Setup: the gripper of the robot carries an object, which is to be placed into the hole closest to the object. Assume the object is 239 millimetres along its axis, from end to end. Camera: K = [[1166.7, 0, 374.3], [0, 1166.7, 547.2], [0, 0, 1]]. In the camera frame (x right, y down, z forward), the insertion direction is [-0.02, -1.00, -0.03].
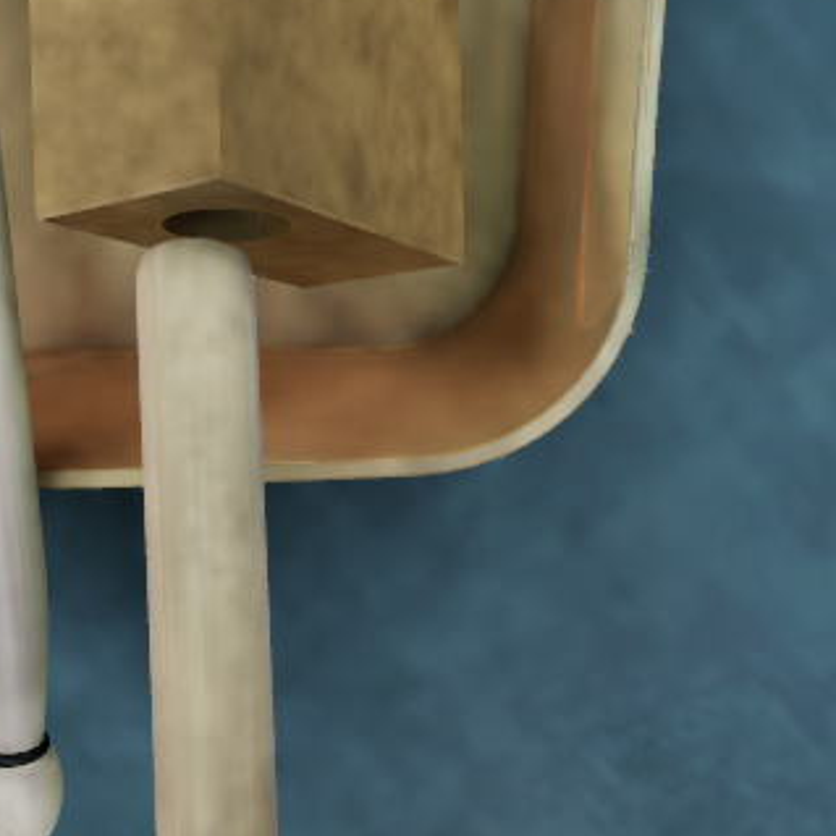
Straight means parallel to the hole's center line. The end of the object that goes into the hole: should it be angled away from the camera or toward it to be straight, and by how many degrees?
Toward the camera, 11°
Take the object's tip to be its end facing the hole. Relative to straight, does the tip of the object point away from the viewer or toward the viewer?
away
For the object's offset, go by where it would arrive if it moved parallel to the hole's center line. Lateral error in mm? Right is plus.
-4.5 mm
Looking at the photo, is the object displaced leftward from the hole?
Yes
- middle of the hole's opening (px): [227, 226]
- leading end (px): [194, 250]
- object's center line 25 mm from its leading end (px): [200, 432]
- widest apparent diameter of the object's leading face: 105 px
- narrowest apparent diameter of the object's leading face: 43 px
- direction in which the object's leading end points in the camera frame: [-0.05, -0.99, 0.16]
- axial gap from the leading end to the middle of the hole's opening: 3.4 mm
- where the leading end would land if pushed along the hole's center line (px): [193, 225]
